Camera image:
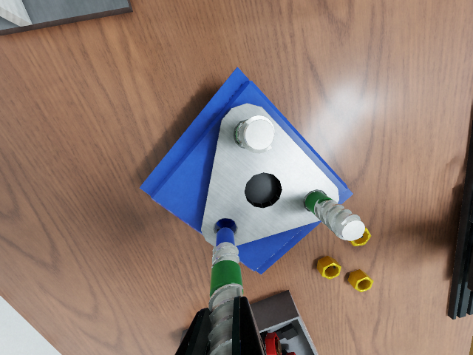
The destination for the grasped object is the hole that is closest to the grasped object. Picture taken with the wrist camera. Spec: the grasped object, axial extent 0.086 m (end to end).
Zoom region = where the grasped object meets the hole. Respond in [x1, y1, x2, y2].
[170, 190, 270, 290]
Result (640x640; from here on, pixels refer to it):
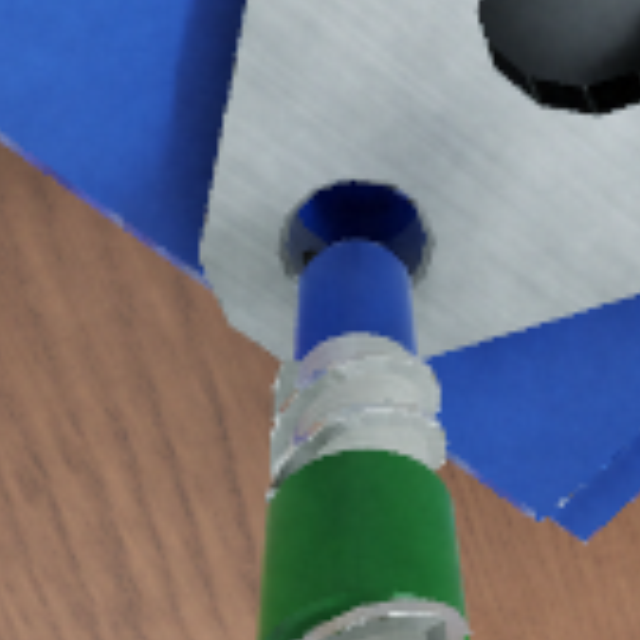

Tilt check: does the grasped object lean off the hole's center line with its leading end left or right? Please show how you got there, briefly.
Leading end at (354, 275)
30 mm back along its center line: (358, 449)
If it were straight, that would be at (351, 437)
The difference has a component of 7.4 px right
At about 8.74 px/mm, that's 7.4 / 8.74 = 0.8 mm
Its tail end leans asin(0.8 / 30) = 2° that way, so its leading end points left
So: Left

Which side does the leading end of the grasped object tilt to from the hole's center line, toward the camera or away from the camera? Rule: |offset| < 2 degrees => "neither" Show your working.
If it were straight, the grasped object would be seen about 36° from end-on
It's seen about 39° from end-on
Its tail end leans 39 - 36 = 3° away from the camera, so its leading end points toward the camera
So: Toward

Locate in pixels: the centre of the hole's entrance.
(356, 247)

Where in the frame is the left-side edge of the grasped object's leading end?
(304, 276)

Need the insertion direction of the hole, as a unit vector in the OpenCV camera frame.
[-0.06, -0.28, 0.96]

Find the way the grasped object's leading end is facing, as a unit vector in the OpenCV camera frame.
[-0.08, -0.33, 0.94]

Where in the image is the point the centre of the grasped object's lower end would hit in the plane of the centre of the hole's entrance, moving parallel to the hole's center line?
(354, 241)

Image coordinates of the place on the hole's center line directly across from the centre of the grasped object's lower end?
(356, 281)
